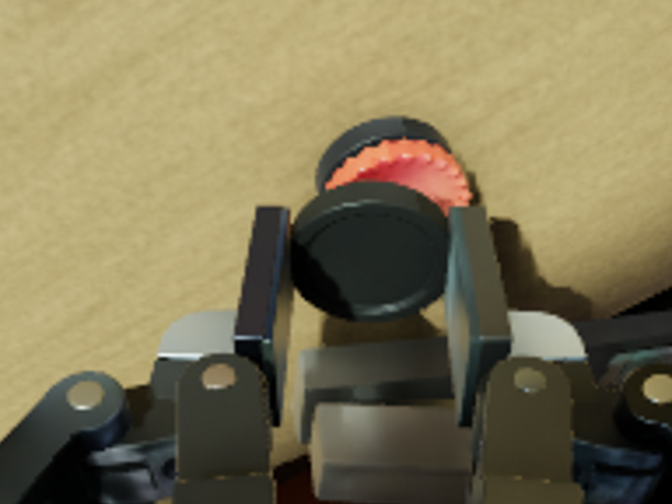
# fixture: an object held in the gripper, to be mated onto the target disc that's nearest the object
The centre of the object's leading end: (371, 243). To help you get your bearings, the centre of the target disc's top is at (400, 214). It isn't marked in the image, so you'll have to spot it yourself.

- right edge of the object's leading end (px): (452, 229)
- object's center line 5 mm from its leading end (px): (371, 261)
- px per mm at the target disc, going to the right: 4.7
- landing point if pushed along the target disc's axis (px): (357, 195)

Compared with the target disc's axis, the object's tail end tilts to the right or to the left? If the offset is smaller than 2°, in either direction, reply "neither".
left

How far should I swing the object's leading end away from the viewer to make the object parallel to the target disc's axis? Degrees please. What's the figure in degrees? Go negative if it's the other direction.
-6

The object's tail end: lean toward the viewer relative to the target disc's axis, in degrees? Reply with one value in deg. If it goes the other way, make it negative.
6

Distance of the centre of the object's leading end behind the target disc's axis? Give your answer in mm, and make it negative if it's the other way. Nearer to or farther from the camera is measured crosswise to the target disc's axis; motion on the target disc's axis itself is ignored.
-9.0

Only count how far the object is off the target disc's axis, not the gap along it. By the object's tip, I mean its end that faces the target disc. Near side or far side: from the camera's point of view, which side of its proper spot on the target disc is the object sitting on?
Near side
